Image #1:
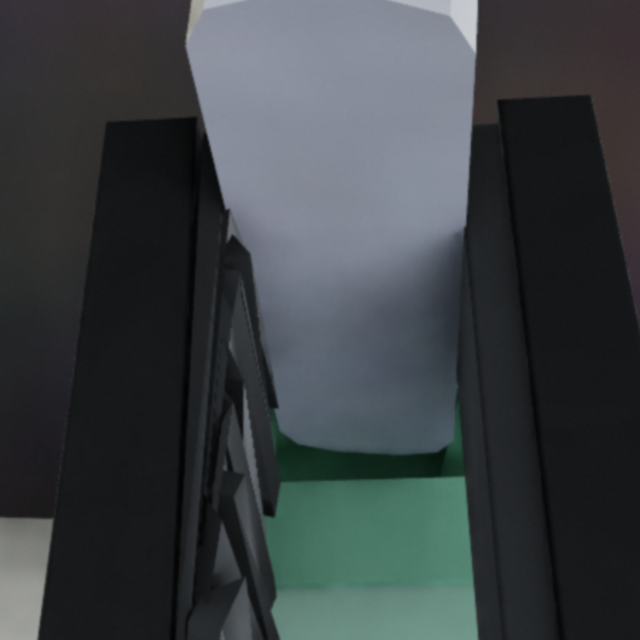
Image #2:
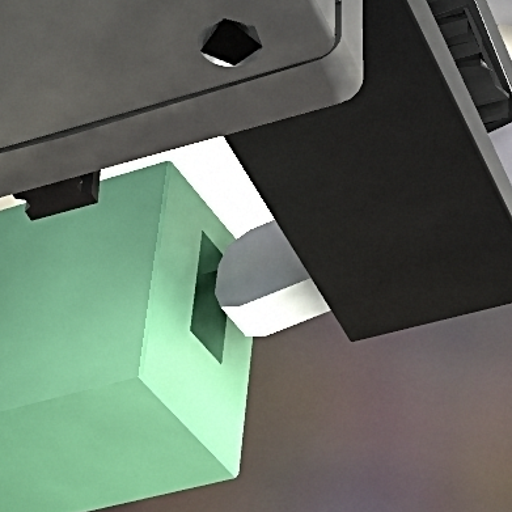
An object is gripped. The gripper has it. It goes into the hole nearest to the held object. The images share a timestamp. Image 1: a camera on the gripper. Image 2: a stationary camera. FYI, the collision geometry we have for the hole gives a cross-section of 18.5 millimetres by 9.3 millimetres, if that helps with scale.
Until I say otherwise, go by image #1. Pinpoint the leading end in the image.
(369, 418)
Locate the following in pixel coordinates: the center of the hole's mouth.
(370, 434)
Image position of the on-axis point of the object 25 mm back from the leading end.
(360, 316)
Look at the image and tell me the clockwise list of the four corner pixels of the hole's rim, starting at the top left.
(274, 393), (460, 388), (470, 476), (277, 482)
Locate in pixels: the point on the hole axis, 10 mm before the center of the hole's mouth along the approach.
(376, 390)
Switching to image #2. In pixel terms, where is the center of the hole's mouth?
(211, 297)
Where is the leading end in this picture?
(229, 293)
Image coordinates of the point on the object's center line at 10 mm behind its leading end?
(286, 270)
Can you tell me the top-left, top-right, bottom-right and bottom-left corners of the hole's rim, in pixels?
(202, 230), (232, 265), (221, 365), (189, 330)
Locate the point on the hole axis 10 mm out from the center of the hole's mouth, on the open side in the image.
(271, 281)
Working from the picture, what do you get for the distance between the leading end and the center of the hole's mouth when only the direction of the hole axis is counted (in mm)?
2.7 mm
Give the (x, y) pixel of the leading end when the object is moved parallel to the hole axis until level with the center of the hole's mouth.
(213, 298)
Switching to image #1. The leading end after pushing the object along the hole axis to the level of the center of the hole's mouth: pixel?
(368, 430)
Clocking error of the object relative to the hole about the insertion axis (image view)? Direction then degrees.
CW 7.0 deg
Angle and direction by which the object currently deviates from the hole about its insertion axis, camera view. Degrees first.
7.0° clockwise
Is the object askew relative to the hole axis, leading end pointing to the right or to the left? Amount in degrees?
right, 3.9°
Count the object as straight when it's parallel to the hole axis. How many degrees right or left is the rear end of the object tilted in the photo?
3.9° left.
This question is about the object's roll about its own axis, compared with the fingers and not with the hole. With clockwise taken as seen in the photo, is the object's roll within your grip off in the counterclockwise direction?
No
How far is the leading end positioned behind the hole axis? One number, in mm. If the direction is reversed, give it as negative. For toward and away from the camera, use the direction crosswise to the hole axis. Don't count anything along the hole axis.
+0.4
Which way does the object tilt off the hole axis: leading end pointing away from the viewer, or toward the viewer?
away
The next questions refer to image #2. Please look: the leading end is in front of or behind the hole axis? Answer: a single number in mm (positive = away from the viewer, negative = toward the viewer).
+0.4
